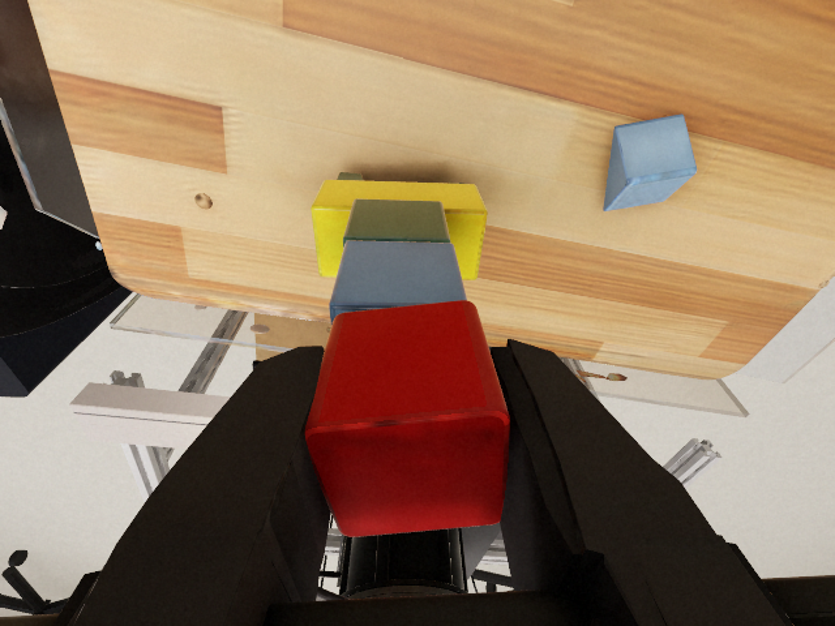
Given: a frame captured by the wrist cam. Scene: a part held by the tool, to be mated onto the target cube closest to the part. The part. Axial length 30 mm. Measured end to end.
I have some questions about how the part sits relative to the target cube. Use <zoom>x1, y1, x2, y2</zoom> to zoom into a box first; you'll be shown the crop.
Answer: <zoom>300, 250, 620, 570</zoom>
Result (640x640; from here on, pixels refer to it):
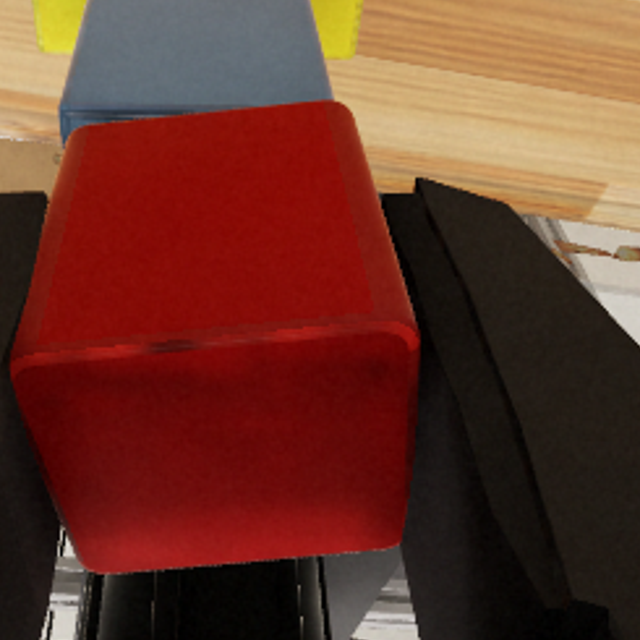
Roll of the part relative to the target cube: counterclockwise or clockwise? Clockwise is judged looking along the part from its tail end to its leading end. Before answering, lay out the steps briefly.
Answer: Across its leading end, its midline runs from [89, 233] to [355, 206]
Matched to the target cube, that would run from [87, 218] to [354, 221]
So it's rolled about 8° counterclockwise
So: counterclockwise
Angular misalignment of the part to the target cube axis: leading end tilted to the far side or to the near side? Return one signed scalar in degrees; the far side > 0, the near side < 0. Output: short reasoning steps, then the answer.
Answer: If it were straight, the part would be seen about 44° from end-on
It's seen about 39° from end-on
Its tail end leans 44 - 39 = 5° to the near side, so its leading end points to the far side
So: +5
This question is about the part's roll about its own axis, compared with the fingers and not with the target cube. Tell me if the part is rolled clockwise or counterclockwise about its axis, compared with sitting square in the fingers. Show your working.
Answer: Across its leading end, its midline runs from [89, 233] to [355, 206]
Square in the fingers, that would run from [87, 224] to [355, 216]
So it's rolled about 5° counterclockwise
So: counterclockwise
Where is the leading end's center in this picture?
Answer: [222, 220]
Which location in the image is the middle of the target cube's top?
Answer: [197, 215]
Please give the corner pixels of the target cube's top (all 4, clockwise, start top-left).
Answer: [52, 108], [342, 112], [313, 300], [76, 300]
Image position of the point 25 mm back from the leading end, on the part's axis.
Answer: [227, 413]
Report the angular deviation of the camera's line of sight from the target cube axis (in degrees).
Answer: 43°
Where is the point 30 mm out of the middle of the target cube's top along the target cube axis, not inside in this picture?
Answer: [193, 471]
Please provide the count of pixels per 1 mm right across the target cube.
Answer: 8.9
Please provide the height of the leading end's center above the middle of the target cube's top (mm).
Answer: 1.6 mm
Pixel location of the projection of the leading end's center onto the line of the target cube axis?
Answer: [197, 224]
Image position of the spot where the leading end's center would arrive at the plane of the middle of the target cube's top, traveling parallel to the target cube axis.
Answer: [221, 210]
